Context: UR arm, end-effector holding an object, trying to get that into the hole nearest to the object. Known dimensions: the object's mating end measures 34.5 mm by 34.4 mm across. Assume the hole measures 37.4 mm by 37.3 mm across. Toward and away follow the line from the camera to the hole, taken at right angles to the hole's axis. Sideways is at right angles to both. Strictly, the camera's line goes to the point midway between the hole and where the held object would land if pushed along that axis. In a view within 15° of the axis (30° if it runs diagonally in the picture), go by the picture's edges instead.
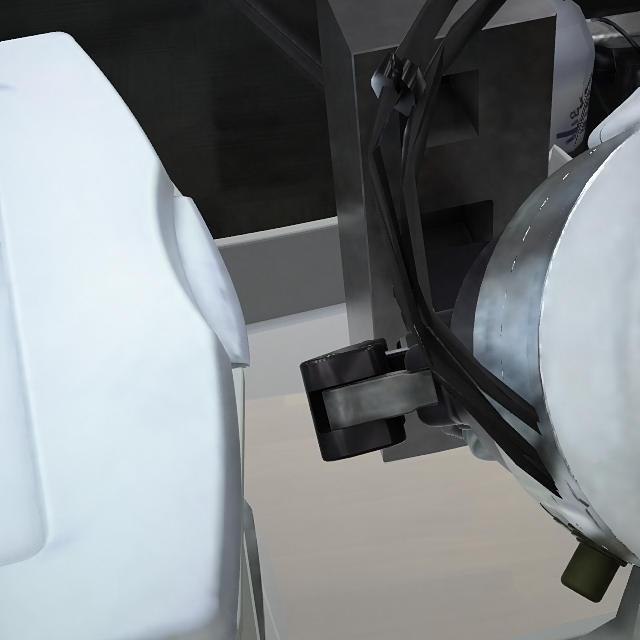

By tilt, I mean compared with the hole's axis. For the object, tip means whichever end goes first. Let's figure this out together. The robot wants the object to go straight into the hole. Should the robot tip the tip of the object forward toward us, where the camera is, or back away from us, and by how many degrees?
Back away from us, 10 degrees.

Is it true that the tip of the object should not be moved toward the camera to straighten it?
Yes

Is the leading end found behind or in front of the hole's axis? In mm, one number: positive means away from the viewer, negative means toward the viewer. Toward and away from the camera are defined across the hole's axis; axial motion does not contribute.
7.1

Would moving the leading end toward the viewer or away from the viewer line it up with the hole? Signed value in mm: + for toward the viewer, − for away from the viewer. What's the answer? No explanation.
7.1

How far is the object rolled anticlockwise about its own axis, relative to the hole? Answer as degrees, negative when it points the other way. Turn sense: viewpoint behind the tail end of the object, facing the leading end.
-3

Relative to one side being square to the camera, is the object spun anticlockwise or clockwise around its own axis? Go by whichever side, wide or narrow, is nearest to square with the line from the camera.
clockwise
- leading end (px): [448, 276]
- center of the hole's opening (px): [442, 250]
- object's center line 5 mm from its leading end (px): [452, 287]
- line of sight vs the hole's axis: 44°
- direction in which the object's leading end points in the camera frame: [-0.25, -0.78, 0.58]
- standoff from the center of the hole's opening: 6.1 mm
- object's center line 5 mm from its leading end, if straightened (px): [452, 285]
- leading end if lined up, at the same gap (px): [447, 261]
